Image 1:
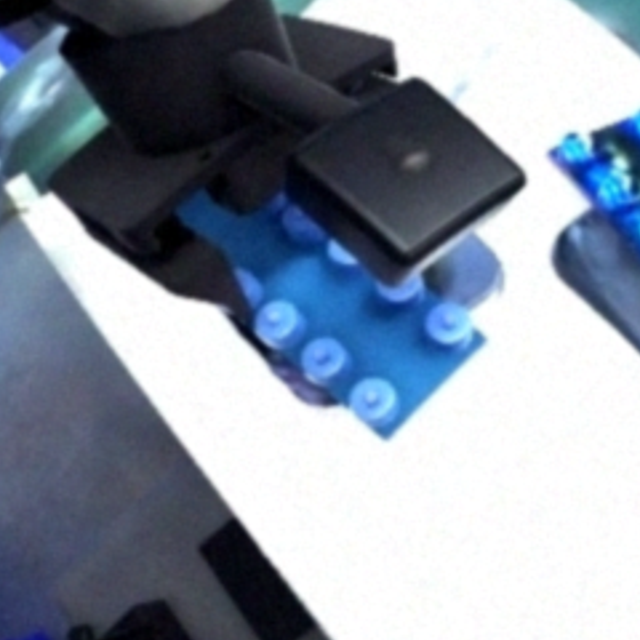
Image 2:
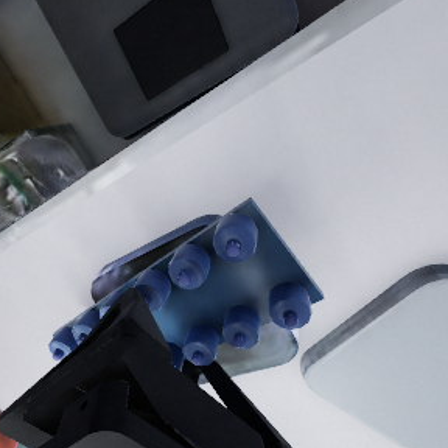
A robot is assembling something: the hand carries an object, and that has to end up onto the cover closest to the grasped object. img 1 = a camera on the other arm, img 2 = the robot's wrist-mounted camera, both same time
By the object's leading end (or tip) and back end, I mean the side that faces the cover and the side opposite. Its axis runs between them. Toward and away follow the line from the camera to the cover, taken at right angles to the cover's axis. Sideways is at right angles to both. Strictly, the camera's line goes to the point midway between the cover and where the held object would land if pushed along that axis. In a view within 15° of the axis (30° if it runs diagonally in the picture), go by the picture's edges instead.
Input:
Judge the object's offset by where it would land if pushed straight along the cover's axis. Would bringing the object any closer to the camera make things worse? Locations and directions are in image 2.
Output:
Yes

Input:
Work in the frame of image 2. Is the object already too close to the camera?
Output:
Yes

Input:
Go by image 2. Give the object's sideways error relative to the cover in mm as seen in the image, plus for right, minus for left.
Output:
-16.4 mm

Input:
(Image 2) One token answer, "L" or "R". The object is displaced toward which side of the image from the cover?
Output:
L

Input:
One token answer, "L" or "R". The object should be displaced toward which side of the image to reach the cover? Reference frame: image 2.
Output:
R

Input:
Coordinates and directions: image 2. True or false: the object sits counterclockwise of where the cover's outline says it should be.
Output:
True.

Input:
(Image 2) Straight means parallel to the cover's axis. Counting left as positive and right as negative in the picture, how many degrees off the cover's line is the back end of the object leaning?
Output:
1.9°

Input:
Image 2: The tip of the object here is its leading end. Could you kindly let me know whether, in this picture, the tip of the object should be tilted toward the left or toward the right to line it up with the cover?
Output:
The tip should be tilted toward the left.
